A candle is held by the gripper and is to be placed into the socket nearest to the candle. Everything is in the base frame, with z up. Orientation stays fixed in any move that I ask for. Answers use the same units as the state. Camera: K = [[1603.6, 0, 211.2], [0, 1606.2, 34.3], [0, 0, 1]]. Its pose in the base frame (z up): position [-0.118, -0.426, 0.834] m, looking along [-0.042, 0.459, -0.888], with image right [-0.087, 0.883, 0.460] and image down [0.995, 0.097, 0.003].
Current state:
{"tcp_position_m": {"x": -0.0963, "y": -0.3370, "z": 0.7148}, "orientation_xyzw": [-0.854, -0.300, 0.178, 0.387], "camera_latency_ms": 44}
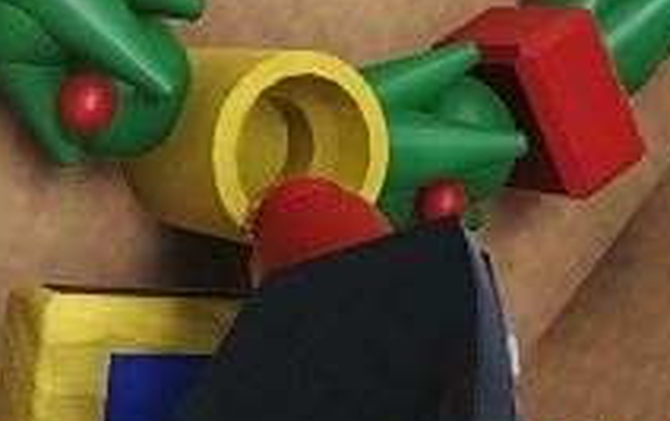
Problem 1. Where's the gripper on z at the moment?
0.7148 m
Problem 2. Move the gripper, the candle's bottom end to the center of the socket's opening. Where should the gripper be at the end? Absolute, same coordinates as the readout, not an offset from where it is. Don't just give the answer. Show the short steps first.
Now at {"x": -0.0963, "y": -0.3370, "z": 0.7148}
Move by {"x": -0.0077, "y": 0.0024, "z": -0.0047}
x: -0.0963 - 0.0077 = -0.1040
y: -0.3370 + 0.0024 = -0.3346
z: 0.7148 - 0.0047 = 0.7101
=> {"x": -0.1040, "y": -0.3346, "z": 0.7101}
